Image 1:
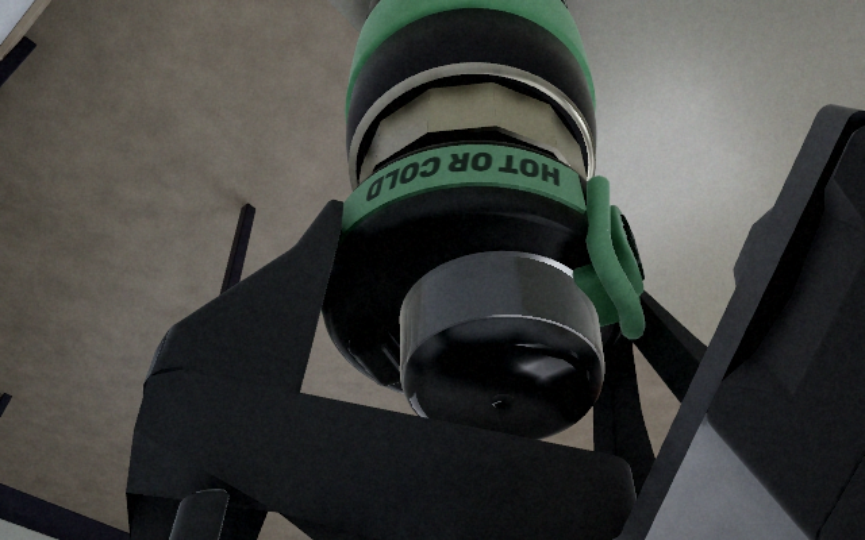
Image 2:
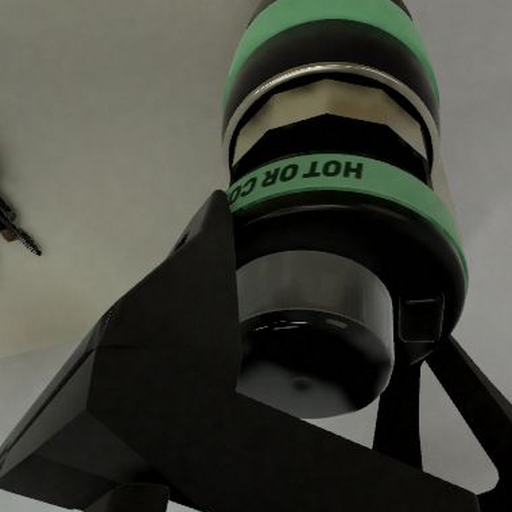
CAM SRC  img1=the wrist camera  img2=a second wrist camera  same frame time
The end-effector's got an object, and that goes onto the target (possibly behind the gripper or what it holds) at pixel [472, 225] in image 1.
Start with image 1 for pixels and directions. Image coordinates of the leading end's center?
(471, 254)
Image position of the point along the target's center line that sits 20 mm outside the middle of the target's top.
(474, 276)
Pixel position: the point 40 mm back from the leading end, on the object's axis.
(476, 379)
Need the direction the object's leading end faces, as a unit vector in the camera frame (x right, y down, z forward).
[0.02, -0.70, 0.71]
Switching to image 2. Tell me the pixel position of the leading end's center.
(326, 250)
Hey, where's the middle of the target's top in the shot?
(328, 207)
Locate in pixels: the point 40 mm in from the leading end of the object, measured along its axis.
(325, 362)
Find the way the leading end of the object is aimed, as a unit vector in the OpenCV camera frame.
[0.08, -0.70, 0.71]
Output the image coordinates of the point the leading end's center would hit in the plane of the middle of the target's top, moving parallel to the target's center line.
(326, 217)
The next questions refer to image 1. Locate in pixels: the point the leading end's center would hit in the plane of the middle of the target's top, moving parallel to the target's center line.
(470, 214)
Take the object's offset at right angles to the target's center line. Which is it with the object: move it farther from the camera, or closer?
Move it farther from the camera, 3.8 mm.
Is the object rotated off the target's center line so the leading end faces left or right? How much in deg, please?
0°
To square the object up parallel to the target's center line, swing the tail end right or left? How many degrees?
0°
